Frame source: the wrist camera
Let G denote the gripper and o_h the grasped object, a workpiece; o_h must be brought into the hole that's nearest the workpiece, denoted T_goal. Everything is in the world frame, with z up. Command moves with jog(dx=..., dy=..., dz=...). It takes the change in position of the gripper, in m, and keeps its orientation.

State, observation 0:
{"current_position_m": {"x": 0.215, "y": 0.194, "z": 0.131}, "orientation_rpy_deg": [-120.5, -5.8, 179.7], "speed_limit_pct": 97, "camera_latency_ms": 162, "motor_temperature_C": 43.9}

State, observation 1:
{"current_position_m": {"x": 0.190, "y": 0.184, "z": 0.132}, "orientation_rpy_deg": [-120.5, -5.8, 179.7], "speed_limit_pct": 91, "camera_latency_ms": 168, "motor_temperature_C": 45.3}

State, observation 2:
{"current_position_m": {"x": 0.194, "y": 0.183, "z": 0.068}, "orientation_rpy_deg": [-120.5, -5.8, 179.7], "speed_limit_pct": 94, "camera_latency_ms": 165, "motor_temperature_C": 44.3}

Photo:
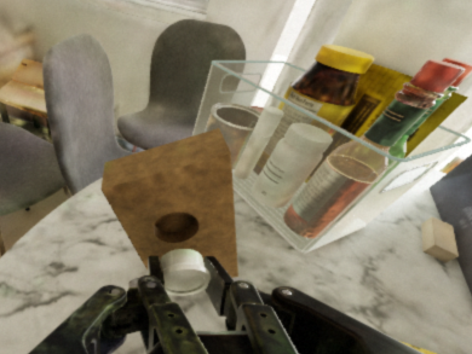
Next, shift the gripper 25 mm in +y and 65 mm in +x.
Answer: jog(dx=0.065, dy=0.025, dz=0.000)
